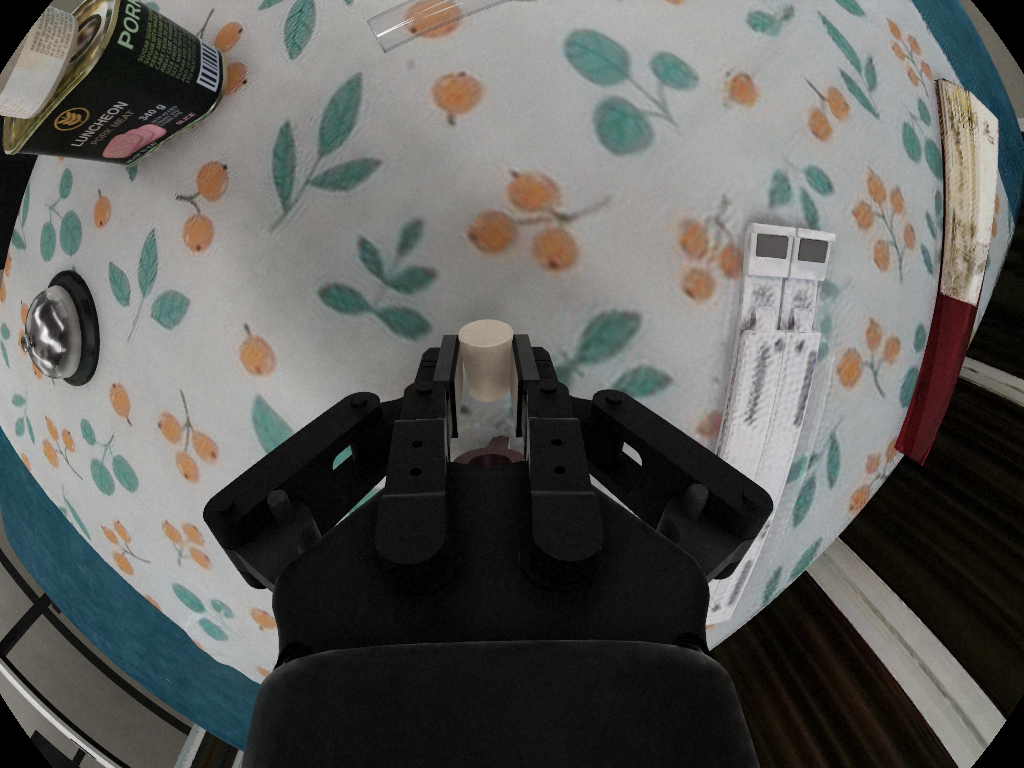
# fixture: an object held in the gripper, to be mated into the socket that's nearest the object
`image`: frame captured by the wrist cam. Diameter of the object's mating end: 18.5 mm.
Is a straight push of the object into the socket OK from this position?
No. Swing the object's back end 20° to the far side, pivoting on its leading end. Shift the object 2 mm left and 5 mm to the far side. Then slide it straight in.
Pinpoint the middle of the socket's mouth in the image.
[489, 464]
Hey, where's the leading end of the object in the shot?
[489, 389]
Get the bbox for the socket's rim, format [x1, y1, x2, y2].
[467, 454, 511, 474]
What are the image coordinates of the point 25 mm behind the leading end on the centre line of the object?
[485, 336]
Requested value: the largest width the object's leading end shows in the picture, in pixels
40 px
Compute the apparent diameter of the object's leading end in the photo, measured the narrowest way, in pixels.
25 px
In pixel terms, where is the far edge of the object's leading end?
[488, 378]
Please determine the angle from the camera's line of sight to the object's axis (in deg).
52°
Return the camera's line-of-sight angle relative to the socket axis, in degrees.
62°
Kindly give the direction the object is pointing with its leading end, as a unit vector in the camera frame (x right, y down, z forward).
[0.02, 0.79, 0.61]
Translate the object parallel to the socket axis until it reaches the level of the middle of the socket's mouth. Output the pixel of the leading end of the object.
[494, 468]
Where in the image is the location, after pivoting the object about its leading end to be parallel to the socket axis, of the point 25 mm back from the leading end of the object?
[485, 328]
